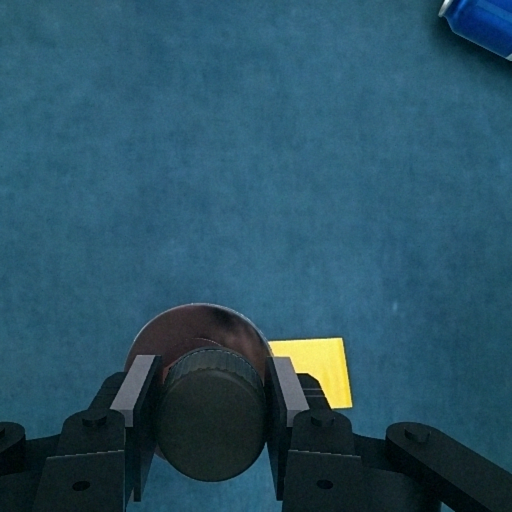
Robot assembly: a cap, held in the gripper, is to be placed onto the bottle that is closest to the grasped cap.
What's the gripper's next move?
Swing the cap's tail end 17° toward the top of the picture, pivoting on its leading end. Shift the cap 5.3 mm left and 2.3 mm toward the top of the picture. Then guide it straight on.
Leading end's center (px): [213, 398]
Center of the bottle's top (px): [195, 389]
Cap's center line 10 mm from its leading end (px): [212, 412]
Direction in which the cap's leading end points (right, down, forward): [-0.05, -0.11, 0.99]
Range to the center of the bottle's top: 16.3 cm

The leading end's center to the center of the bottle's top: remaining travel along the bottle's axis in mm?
Can't tell exactly from nearly end-on: roughly 0 to 10 mm. A look from the side would settle it.
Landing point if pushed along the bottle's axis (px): [213, 397]
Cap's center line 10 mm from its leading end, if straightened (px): [213, 400]
